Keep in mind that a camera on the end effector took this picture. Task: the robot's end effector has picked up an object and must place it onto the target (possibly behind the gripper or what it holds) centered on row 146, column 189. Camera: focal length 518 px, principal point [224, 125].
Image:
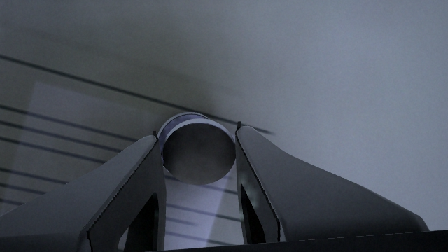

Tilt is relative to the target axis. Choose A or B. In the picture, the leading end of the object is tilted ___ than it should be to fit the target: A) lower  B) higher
B
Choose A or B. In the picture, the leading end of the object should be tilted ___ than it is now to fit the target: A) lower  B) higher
A
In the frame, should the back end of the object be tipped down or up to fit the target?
up
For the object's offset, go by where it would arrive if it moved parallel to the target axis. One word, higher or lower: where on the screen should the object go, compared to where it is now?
lower
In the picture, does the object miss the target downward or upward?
It misses upward in the picture.
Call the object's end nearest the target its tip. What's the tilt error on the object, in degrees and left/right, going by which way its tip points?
12° right
